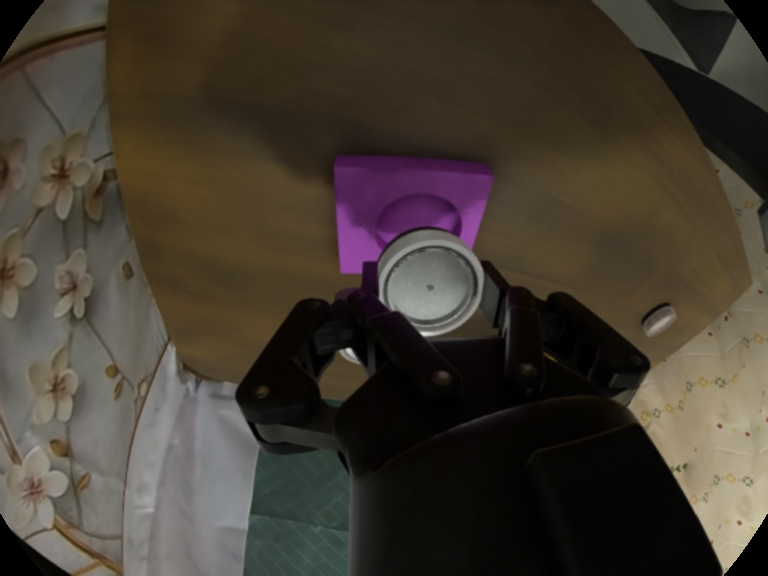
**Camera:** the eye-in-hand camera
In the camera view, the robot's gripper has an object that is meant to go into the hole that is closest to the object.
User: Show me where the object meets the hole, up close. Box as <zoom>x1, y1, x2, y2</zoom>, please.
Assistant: <zoom>280, 130, 480, 330</zoom>
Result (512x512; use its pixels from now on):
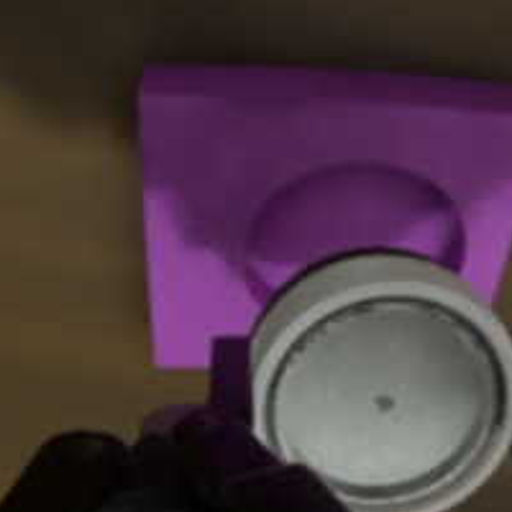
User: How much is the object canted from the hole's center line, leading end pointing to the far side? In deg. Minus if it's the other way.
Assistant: 21
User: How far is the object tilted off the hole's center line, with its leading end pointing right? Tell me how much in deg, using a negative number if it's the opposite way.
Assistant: -5
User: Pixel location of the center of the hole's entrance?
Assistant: [354, 258]
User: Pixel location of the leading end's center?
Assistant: [370, 366]
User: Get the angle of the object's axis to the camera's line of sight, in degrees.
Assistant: 27
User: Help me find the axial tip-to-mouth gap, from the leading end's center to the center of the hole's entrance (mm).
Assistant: 40.4
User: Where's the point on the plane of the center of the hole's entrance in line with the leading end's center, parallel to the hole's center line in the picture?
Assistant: [352, 255]
